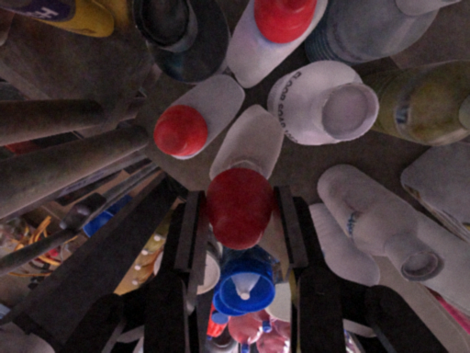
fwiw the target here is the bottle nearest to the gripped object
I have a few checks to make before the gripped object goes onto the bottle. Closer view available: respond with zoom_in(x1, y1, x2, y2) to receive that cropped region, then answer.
zoom_in(160, 110, 310, 260)
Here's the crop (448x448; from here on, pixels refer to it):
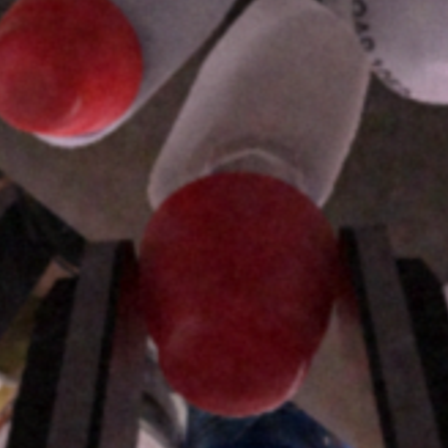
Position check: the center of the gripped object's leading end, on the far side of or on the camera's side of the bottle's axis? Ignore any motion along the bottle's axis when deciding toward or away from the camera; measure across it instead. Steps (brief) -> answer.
Leading end at (238, 264), bottle at (250, 205)
Gap along the axis ≈ 40.0 mm
Pushed straight on, it lands at (244, 184)
Its miss has a component of 20.7 px towards the camera
Scale that way ≈ 3.96 px/mm
Offset = 20.7 / 3.96 = 5.2 mm
Answer: camera's side
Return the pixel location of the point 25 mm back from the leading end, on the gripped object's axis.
(234, 349)
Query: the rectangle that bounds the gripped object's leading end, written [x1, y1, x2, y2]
[140, 169, 339, 348]
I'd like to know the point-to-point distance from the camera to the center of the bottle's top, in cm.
14.8 cm
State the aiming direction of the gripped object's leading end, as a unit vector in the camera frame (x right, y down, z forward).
[0.05, -0.37, 0.93]
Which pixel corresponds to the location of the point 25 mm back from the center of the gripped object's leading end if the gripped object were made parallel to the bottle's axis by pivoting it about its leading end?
(233, 349)
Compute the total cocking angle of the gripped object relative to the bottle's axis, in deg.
0°
